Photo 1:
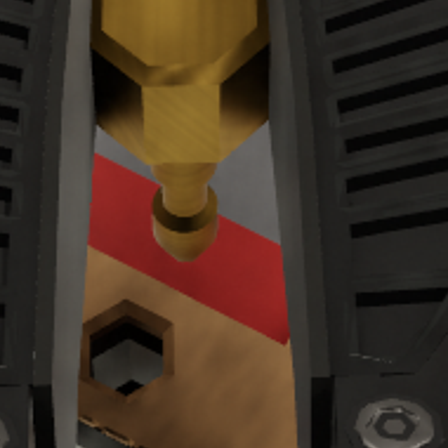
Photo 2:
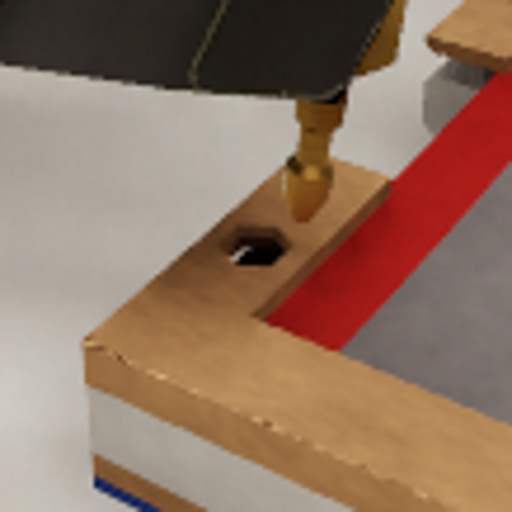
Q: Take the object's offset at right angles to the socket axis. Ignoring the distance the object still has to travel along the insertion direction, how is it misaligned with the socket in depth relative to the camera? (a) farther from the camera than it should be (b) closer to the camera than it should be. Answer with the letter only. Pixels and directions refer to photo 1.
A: a
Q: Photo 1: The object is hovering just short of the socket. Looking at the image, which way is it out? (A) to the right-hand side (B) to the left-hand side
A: A
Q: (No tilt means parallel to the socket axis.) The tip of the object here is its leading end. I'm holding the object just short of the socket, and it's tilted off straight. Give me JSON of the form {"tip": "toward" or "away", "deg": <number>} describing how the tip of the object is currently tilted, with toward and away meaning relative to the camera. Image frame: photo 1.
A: {"tip": "toward", "deg": 9}
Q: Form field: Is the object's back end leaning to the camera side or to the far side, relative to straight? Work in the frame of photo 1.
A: The back end leans 9° to the far side.
